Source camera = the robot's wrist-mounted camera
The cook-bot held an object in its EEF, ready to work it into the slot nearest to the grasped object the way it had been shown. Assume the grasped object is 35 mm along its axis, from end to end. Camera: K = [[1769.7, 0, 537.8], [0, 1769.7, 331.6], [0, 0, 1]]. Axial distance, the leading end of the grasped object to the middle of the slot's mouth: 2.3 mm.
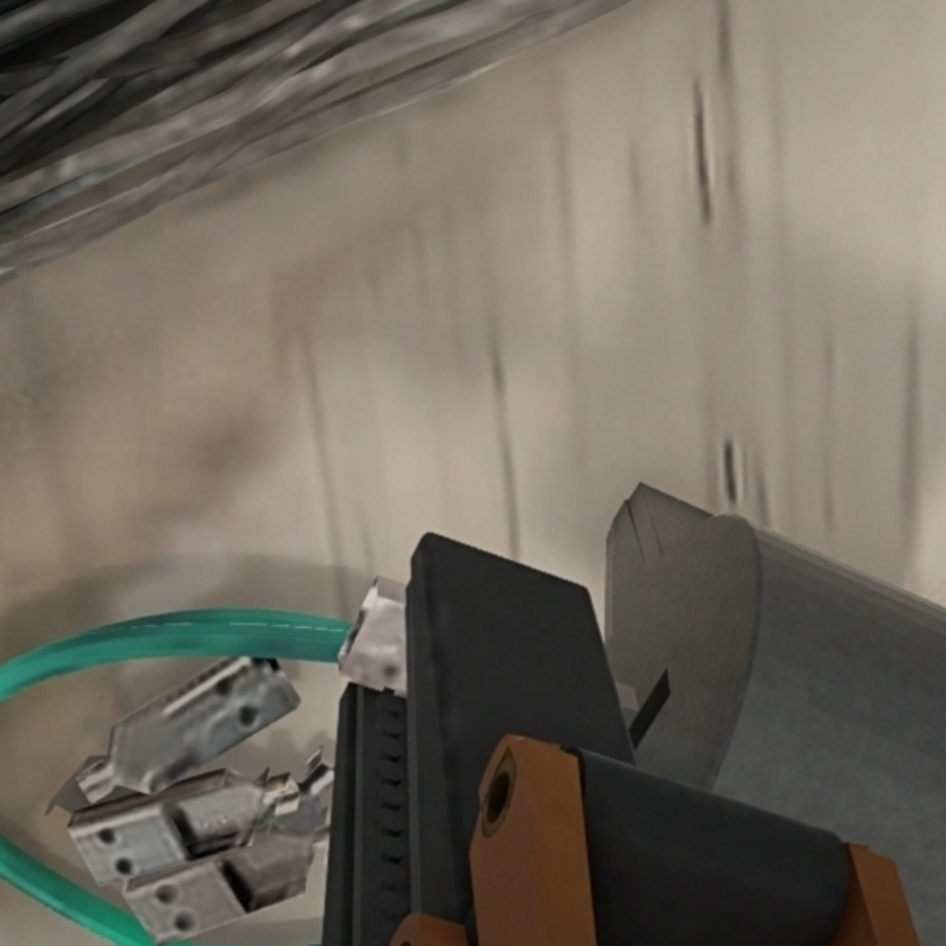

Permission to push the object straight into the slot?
Not yet. Swing the object's rear end 5 degrees toward the top of the picture and 3 degrees to the far side, pivoting on its leading end. Then slide it straight in.

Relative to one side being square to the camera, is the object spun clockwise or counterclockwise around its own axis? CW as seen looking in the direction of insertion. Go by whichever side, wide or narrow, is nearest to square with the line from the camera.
Clockwise
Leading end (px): (628, 711)
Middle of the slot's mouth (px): (642, 721)
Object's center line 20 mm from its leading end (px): (476, 663)
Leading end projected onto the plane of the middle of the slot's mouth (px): (644, 718)
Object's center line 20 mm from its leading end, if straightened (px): (479, 649)
